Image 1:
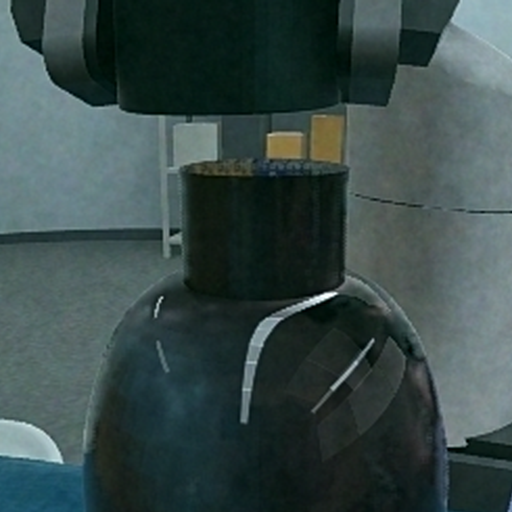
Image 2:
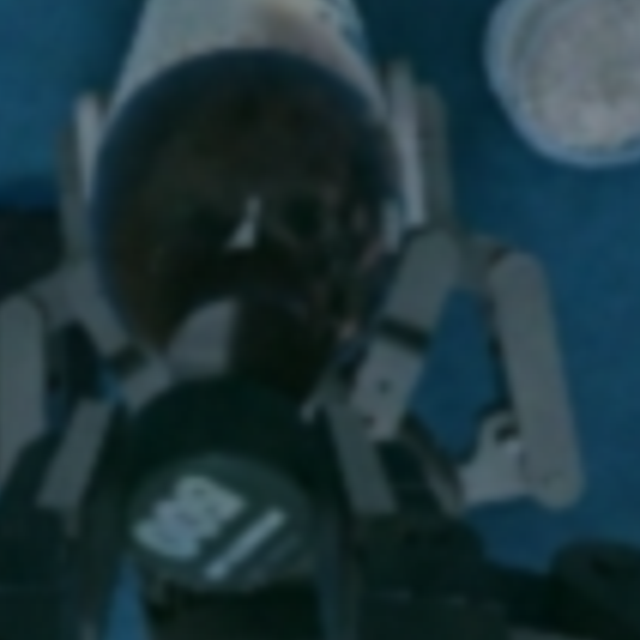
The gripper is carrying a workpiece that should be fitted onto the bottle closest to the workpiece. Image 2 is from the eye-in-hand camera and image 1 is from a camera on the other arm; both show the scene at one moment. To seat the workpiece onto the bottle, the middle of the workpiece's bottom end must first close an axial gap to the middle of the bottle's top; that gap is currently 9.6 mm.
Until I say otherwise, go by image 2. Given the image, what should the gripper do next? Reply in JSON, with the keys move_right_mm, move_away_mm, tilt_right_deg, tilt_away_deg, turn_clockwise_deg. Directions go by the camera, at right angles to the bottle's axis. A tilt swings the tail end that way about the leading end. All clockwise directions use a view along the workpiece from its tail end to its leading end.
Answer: {"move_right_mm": 3.4, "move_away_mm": -8.1, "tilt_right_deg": -1, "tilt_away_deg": -7, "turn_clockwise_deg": 0}

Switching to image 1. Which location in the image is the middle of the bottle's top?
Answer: (264, 165)

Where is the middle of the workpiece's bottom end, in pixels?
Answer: (229, 99)

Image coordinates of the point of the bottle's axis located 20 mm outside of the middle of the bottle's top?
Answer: (265, 28)

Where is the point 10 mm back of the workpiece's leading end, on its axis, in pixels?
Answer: (229, 25)

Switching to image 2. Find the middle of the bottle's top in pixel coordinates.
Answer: (244, 366)

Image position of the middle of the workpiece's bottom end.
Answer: (219, 446)

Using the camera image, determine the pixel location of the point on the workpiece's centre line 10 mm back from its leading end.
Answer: (218, 497)

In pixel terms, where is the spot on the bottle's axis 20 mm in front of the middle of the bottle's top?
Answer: (243, 446)

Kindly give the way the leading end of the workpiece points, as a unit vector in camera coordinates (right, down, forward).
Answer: [0.04, -0.55, 0.83]

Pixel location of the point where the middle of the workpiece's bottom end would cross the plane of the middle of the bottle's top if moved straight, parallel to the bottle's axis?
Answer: (221, 408)

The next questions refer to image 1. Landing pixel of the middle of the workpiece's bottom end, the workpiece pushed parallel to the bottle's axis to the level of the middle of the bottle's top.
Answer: (229, 171)
